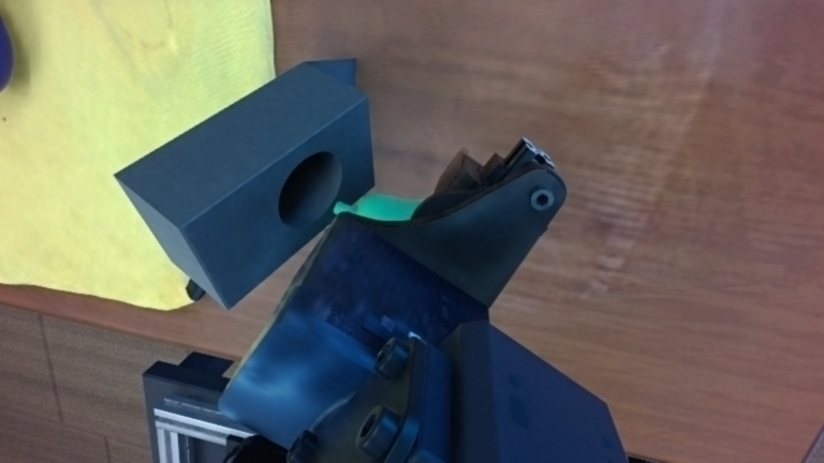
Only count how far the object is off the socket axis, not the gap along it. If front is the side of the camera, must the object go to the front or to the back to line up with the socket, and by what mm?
To the front, 11.3 mm.

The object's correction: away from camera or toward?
Toward the camera.

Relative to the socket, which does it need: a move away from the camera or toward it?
toward

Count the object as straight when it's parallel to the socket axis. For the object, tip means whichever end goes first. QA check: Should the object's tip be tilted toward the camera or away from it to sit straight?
The tip should be tilted 35° away from the camera.
